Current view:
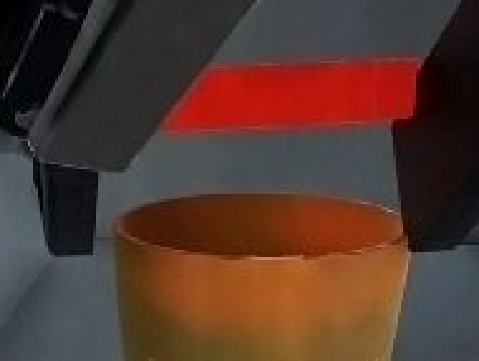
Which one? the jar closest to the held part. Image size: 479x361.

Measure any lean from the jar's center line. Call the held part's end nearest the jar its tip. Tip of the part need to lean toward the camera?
No
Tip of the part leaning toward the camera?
Yes
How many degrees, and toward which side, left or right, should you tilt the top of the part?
2 degrees, right
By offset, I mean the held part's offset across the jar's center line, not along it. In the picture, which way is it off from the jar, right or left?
left
